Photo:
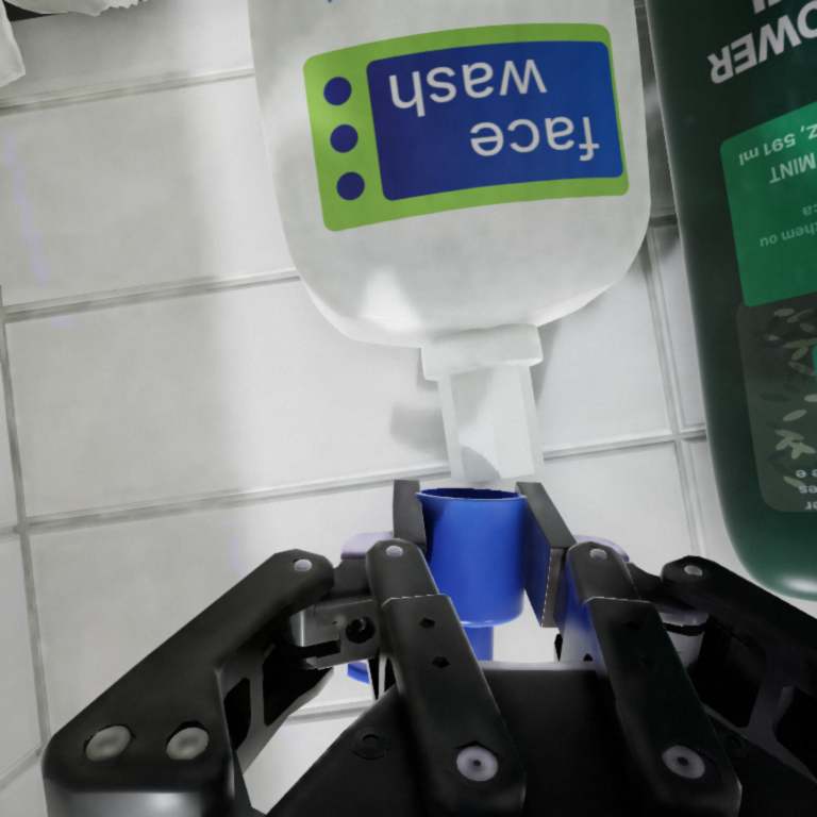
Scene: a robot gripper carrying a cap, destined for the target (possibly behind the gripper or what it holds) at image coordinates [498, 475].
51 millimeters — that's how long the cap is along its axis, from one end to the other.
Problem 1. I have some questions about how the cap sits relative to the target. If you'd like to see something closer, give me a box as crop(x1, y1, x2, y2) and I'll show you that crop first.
crop(350, 420, 610, 680)
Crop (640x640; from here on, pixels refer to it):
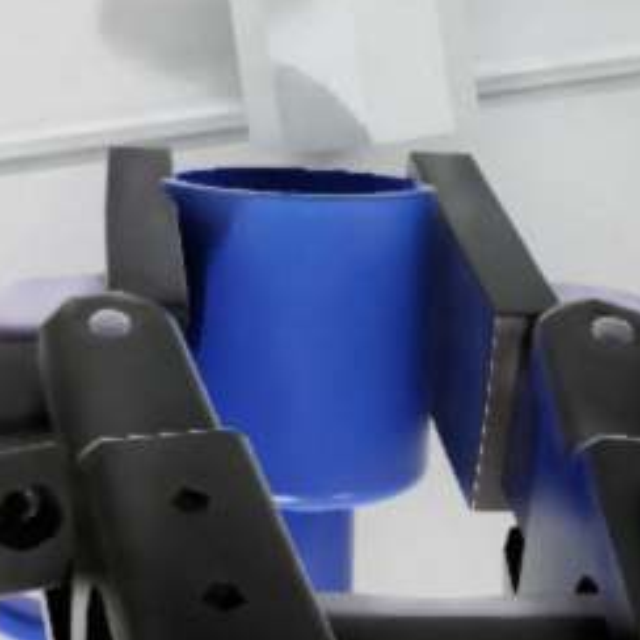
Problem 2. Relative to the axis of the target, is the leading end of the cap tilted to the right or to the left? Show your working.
Leading end at (296,179)
30 mm back along its center line: (290,459)
If it were straight, that would be at (336,458)
The difference has a component of 46.3 px to the left
At about 9.33 px/mm, that's 46.3 / 9.33 = 5.0 mm
Its back end leans asin(5.0 / 30) = 10° that way, so its leading end points to the right
Answer: Right
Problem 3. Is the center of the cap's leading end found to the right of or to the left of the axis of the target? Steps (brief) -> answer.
Leading end at (296,179), target at (365,137)
Gap along the axis ≈ 3.3 mm
Pushed straight on, it lands at (291,149)
Its miss has a component of 75.2 px to the left
Scale that way ≈ 9.21 px/mm
Offset = 75.2 / 9.21 = 8.2 mm
Answer: Left
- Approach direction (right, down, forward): [-0.14, -0.99, 0.05]
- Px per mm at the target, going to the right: 9.2
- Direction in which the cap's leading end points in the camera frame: [0.02, -1.00, 0.03]
